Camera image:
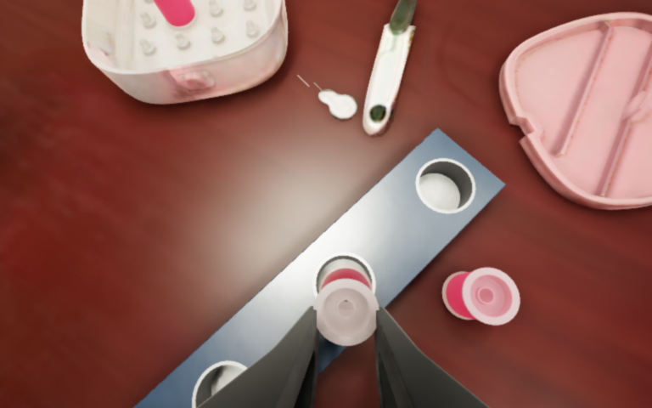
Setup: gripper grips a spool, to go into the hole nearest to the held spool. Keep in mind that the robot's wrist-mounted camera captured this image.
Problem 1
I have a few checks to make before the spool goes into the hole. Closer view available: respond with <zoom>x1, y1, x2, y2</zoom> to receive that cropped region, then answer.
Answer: <zoom>290, 230, 410, 350</zoom>
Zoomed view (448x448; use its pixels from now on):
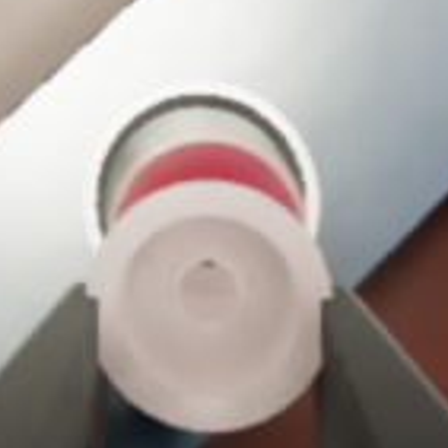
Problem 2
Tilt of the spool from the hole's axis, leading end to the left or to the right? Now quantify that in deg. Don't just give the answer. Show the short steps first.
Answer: Leading end at (207, 224)
20 mm back along its center line: (208, 280)
If it were straight, that would be at (210, 223)
The difference has a component of 2.8 px to the left
At about 10.24 px/mm, that's 2.8 / 10.24 = 0.3 mm
Its top leans asin(0.3 / 20) = 1° that way, so its leading end points to the right
Final answer: Right, 1°
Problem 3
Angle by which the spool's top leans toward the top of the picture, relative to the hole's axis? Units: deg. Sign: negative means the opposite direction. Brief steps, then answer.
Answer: Leading end at (207, 224)
20 mm back along its center line: (208, 280)
If it were straight, that would be at (210, 223)
The difference has a component of 57.7 px toward the bottom of the picture
At about 10.69 px/mm, that's 57.7 / 10.69 = 5.4 mm
Its top leans asin(5.4 / 20) = 16° that way, so its leading end points toward the top of the picture
Final answer: -16
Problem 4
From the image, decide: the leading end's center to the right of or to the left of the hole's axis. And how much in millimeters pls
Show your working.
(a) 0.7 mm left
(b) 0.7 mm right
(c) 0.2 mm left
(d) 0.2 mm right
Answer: Leading end at (207, 224), hole at (200, 199)
Gap along the axis ≈ 5.6 mm
Pushed straight in, it lands at (207, 225)
Its miss has a component of 6.1 px to the right
Scale that way ≈ 8.33 px/mm
Offset = 6.1 / 8.33 = 0.7 mm
Final answer: b
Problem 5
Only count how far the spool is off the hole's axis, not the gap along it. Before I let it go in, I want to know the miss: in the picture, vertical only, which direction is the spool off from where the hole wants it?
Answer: Down
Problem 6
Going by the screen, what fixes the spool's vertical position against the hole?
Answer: Bring it higher
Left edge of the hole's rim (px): (95, 199)
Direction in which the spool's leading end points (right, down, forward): [0.06, 0.01, 1.00]
